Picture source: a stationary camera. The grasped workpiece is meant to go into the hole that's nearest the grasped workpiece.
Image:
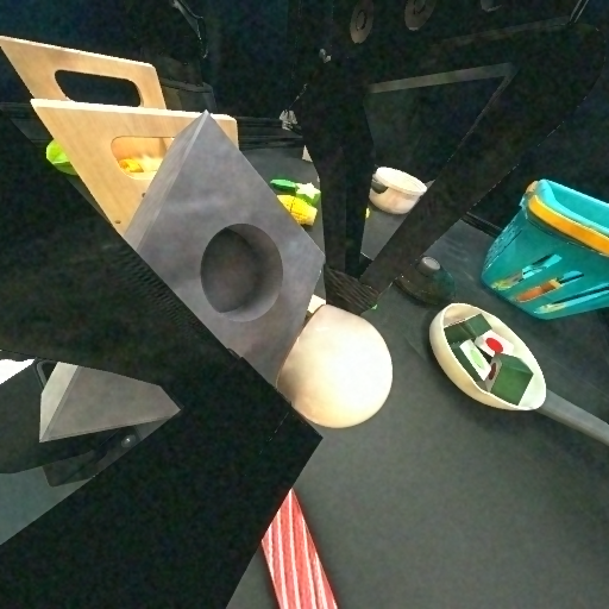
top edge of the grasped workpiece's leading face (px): (325, 302)
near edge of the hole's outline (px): (202, 255)
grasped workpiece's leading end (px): (303, 345)
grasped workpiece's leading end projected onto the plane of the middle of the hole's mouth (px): (254, 326)
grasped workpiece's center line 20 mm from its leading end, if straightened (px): (353, 365)
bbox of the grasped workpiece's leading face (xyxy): [273, 302, 326, 391]
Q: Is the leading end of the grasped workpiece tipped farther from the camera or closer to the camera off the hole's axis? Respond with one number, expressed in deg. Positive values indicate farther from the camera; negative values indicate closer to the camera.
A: -19
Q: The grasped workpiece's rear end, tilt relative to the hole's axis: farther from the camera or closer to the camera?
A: farther
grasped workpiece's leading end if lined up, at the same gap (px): (303, 282)
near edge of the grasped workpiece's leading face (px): (284, 355)
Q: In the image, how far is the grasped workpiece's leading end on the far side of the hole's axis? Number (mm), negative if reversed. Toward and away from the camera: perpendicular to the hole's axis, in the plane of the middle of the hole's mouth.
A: 10.4
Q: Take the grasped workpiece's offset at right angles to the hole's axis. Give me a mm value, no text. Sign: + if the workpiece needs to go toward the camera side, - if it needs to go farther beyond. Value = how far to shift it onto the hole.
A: 10.4
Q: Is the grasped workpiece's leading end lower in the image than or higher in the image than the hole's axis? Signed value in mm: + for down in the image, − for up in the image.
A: 21.7
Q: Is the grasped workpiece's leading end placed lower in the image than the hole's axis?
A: yes
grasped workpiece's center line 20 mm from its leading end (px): (352, 374)
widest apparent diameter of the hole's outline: 98 px
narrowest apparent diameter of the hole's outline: 82 px
